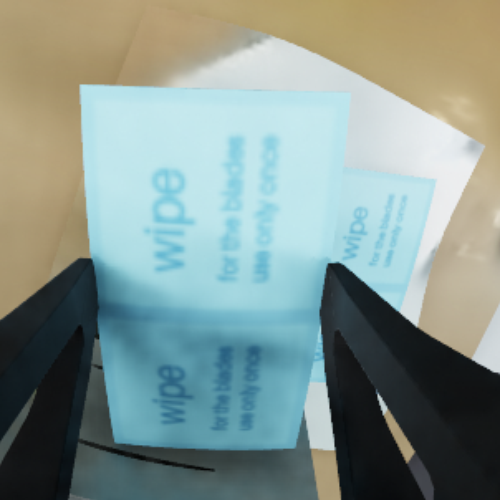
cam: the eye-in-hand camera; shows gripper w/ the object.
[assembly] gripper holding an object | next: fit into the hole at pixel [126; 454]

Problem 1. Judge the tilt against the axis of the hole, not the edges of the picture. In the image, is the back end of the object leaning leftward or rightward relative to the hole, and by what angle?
Leftward, 15°
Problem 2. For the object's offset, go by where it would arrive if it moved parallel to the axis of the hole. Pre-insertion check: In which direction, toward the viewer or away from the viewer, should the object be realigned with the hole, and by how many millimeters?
Toward the viewer, 8 mm
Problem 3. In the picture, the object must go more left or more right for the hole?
More left
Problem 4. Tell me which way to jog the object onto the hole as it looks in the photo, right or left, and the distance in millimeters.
Left, 19 millimeters
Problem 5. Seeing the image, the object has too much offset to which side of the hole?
The right
